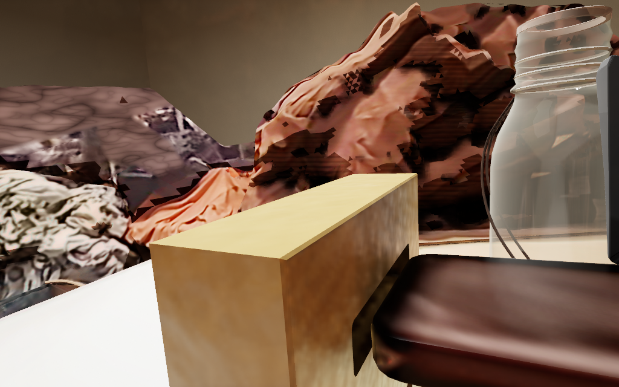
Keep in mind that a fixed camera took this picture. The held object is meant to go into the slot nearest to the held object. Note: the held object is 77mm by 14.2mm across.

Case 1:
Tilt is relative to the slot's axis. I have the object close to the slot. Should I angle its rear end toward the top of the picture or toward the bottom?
Bottom
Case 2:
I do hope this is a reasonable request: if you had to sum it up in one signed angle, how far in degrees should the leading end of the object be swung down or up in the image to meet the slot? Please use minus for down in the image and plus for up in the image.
+2°
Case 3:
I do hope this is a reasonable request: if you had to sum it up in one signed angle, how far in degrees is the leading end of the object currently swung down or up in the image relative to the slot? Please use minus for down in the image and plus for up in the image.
-2°
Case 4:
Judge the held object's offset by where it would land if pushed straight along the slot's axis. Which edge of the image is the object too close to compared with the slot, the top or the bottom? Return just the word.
bottom
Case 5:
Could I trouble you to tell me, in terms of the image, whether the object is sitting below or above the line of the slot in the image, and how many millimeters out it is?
Below, 1.5 mm
